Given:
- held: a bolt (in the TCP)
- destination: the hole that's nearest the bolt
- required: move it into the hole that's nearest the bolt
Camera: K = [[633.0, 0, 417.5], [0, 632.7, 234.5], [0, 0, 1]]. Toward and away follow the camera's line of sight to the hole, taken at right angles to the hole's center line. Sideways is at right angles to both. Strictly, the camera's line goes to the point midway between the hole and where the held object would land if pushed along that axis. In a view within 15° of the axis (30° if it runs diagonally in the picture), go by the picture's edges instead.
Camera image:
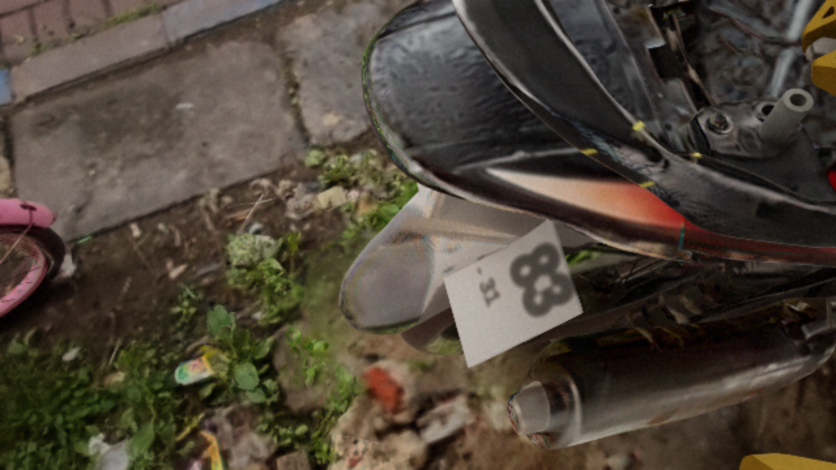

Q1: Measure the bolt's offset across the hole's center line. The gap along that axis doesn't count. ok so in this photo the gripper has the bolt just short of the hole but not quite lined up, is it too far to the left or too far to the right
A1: too far to the left
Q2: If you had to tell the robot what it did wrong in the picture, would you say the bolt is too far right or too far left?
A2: I'd say it's too far left.
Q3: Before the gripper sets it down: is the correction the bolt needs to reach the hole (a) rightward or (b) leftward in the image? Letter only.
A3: a
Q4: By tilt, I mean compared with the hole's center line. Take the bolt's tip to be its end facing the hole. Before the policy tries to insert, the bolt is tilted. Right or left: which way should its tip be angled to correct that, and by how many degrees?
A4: Left, 8 degrees
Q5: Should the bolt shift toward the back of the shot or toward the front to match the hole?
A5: Toward the back
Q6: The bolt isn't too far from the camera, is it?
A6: No, it isn't.
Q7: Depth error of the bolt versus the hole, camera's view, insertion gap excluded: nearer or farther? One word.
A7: nearer
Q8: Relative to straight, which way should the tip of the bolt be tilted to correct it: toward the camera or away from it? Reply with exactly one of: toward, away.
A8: toward
